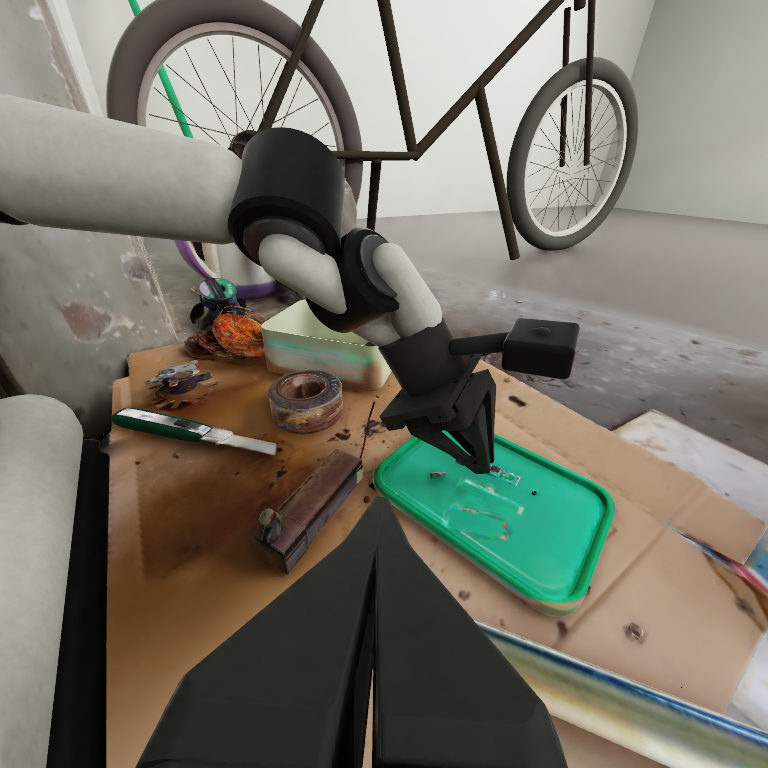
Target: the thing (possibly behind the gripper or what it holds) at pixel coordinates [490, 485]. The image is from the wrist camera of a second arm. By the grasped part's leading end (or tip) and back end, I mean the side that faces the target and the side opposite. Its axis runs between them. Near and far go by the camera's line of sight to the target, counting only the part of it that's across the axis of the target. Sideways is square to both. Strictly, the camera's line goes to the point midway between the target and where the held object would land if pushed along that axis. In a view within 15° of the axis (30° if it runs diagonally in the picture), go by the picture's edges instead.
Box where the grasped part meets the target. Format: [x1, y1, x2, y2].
[340, 330, 730, 720]
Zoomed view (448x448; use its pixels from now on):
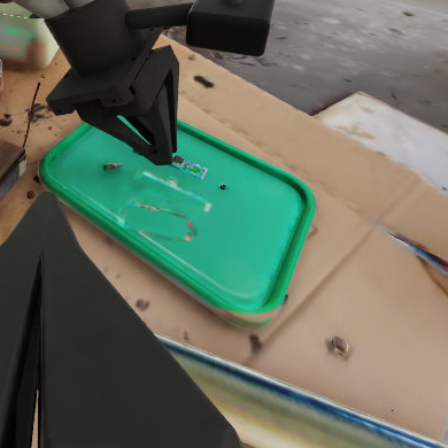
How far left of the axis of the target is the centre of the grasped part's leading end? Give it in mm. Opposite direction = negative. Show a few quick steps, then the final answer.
Leading end at [168, 160], target at [172, 178]
Gap along the axis ≈ 17.1 mm
Pushed straight in, it lands at [164, 175]
Its miss has a component of 8.3 px left
Scale that way ≈ 1.3 px/mm
Offset = 8.3 / 1.3 = 6.4 mm
So: 6.4
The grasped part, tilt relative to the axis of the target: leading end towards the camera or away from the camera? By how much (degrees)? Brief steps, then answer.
If it were straight, the grasped part would be seen about 46° from end-on
It's seen about 42° from end-on
Its back end leans 46 - 42 = 4° towards the camera, so its leading end points away from the camera
So: away, 4°
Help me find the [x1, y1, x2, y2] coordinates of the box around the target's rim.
[37, 96, 312, 323]
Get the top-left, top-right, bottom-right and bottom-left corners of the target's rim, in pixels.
[37, 167], [122, 96], [312, 189], [260, 323]
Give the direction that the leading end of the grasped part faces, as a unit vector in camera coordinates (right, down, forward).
[0.09, 0.82, 0.56]
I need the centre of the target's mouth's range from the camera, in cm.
35.4 cm
